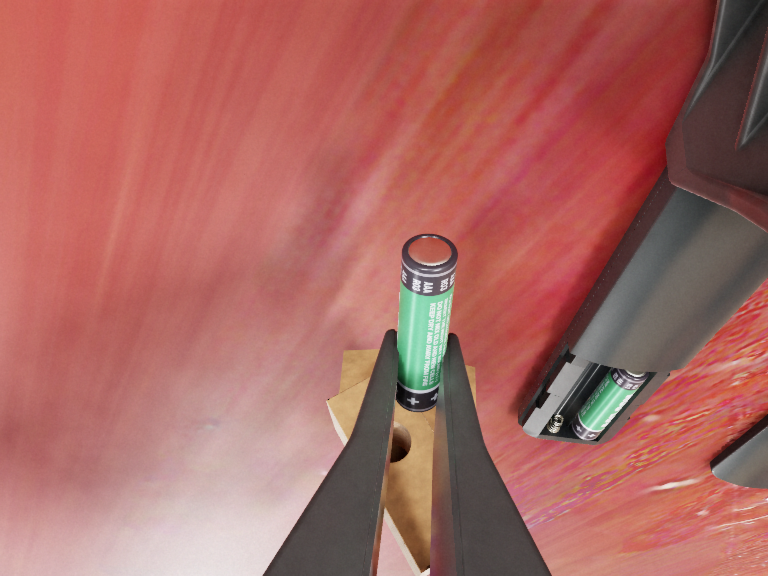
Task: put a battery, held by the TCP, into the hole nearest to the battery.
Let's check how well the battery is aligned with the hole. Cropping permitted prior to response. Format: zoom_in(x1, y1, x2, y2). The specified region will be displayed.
zoom_in(260, 280, 480, 500)
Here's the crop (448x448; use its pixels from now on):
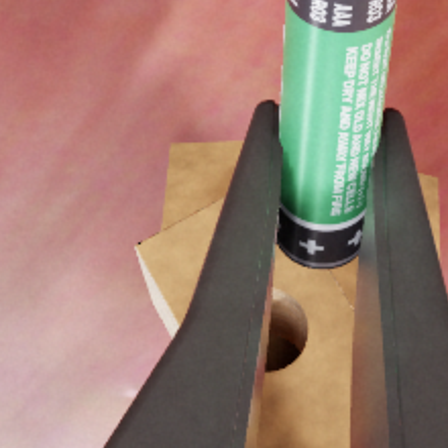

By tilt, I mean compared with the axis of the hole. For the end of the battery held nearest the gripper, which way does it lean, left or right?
right

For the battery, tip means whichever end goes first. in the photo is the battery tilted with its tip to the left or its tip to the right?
left

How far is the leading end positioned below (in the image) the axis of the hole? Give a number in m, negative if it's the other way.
-0.0025

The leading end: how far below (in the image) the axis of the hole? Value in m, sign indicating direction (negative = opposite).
-0.0025

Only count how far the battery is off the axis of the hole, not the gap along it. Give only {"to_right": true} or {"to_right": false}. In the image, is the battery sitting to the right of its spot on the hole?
{"to_right": true}

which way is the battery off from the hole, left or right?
right

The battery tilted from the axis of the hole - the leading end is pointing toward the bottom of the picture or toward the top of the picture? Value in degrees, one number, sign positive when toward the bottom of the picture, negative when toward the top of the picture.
20

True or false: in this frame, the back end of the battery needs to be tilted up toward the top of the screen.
False
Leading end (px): (319,240)
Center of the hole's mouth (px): (265,329)
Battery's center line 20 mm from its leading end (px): (330,120)
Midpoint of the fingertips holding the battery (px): (330,140)
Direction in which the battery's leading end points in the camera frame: [-0.02, 0.71, 0.70]
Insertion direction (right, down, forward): [0.02, 0.43, 0.90]
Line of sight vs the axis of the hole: 13 degrees
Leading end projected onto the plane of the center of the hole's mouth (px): (314,310)
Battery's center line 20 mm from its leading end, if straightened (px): (323,181)
